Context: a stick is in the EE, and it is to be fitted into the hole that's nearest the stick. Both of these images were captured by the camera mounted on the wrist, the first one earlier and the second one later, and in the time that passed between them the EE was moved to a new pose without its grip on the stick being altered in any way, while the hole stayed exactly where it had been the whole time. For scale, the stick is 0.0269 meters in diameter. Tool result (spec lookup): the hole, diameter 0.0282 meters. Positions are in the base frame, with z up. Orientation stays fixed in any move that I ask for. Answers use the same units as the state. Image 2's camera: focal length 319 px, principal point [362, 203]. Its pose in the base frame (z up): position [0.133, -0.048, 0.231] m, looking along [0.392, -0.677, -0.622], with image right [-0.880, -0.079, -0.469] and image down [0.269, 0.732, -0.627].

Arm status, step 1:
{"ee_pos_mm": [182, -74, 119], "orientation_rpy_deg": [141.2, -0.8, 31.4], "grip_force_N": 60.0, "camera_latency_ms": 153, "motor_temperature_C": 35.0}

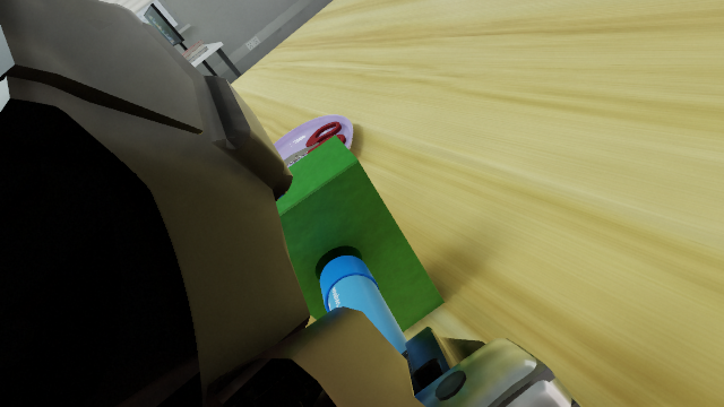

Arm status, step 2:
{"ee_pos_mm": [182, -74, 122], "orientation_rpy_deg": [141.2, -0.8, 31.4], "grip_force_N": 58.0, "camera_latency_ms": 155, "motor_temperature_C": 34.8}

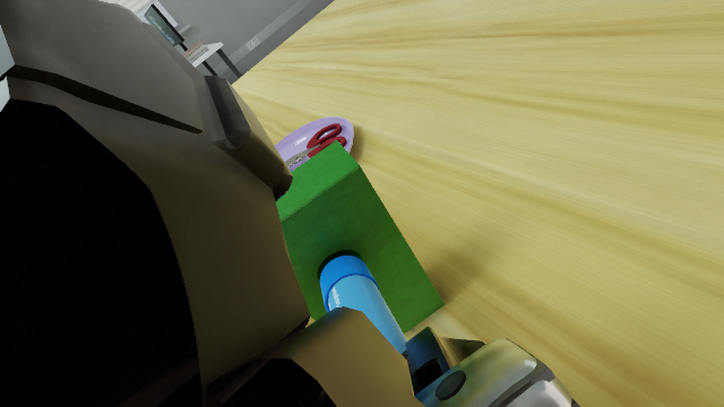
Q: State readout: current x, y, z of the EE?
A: [182, -74, 122]

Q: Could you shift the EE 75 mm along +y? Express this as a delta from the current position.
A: [0, 75, 0]
